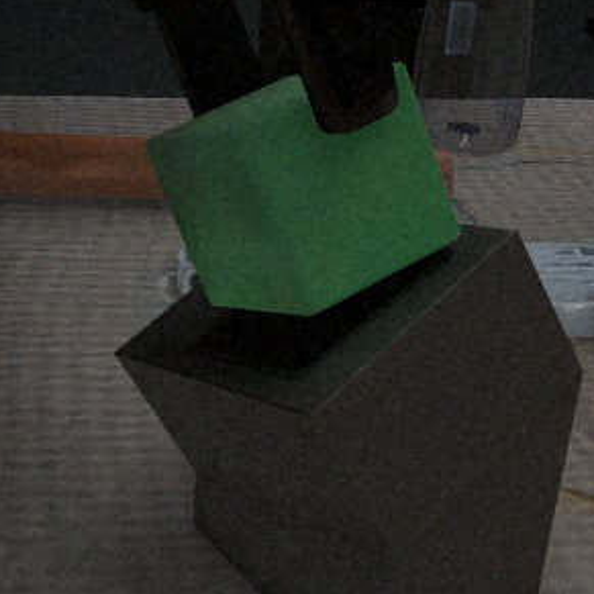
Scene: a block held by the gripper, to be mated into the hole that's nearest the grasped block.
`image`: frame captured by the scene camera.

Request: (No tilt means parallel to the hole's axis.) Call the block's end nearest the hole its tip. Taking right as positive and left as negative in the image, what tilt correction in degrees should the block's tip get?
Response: 8.6°
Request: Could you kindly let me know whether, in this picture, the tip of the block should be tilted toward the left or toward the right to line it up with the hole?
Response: The tip should be tilted toward the right.
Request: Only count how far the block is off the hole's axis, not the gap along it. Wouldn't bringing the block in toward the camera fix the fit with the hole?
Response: No
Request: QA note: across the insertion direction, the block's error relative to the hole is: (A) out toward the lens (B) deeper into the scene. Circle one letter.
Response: A
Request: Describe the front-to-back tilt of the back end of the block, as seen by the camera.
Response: Leaning away from the camera
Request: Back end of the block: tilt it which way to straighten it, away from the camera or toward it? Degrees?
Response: Toward the camera, 8.3°
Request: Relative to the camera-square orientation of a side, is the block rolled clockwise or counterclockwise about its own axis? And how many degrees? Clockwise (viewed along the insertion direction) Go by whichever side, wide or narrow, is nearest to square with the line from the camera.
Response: Counterclockwise, 30.2°
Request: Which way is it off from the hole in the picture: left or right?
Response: Right
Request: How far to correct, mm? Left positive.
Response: 8.8 mm
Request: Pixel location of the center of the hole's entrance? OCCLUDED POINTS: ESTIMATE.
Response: (314, 302)
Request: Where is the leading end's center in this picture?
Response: (334, 272)
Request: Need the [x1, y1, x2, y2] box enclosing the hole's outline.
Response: [195, 238, 440, 377]
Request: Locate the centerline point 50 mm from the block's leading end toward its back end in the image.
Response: (270, 101)
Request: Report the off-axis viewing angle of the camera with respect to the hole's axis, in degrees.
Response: 65.3°
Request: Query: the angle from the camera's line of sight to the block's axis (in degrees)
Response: 74.5°
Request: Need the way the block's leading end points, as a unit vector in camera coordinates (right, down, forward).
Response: [0.30, 0.88, 0.37]
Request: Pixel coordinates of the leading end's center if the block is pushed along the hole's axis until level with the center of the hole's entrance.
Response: (345, 292)
